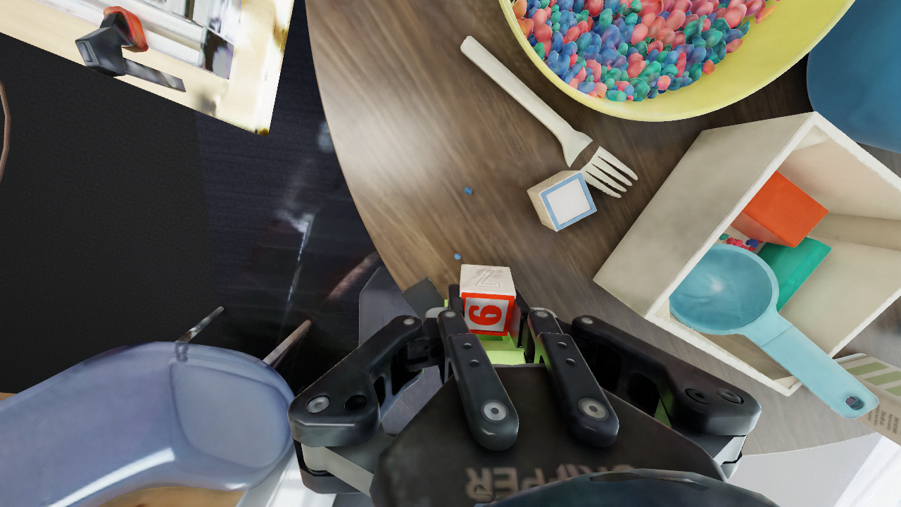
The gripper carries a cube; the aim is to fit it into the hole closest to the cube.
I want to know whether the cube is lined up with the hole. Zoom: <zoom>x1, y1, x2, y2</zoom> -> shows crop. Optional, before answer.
<zoom>430, 250, 540, 360</zoom>
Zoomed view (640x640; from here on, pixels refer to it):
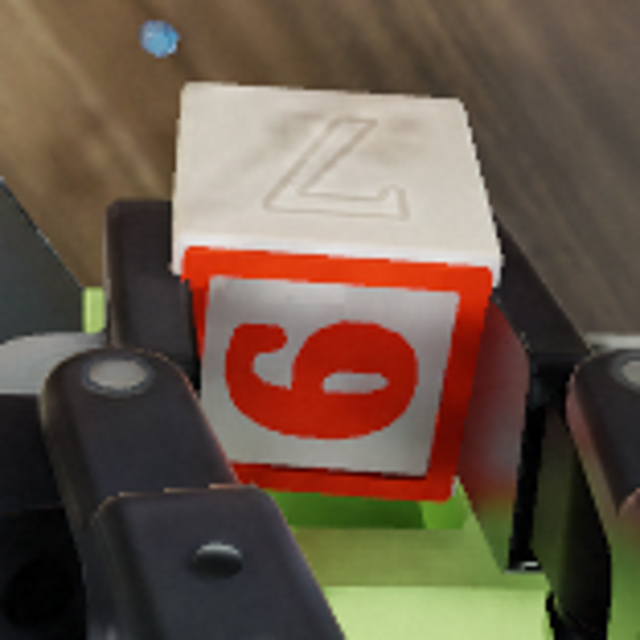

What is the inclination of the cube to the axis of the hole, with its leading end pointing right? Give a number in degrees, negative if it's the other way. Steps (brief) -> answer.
Leading end at (299, 398)
30 mm back along its center line: (327, 164)
If it were straight, that would be at (324, 165)
The difference has a component of 3.5 px right
At about 10.17 px/mm, that's 3.5 / 10.17 = 0.3 mm
Its back end leans asin(0.3 / 30) = 1° that way, so its leading end points left
Answer: -1

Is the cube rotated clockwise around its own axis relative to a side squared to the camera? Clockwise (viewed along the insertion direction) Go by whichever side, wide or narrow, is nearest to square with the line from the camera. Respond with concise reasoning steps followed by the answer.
Across its leading end, its midline runs from (160, 388) to (440, 408)
Square to the camera, that would run from (161, 377) to (441, 419)
So it's rolled about 7° counterclockwise
Answer: No

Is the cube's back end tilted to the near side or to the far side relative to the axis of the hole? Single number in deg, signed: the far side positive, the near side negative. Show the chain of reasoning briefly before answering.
If it were straight, the cube would be seen about 49° from end-on
It's seen about 49° from end-on
Its back end leans 49 - 49 = 0°
Answer: 0

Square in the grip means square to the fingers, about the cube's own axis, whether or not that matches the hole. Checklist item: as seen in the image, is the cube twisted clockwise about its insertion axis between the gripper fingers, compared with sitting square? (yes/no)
Yes

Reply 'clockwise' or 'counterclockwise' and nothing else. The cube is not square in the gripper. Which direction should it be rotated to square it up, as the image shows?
counterclockwise

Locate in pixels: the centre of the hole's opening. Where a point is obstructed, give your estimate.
(298, 418)

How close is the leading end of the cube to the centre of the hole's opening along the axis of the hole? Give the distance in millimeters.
2.3 mm

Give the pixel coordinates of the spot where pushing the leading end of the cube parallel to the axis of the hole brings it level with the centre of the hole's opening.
(298, 414)
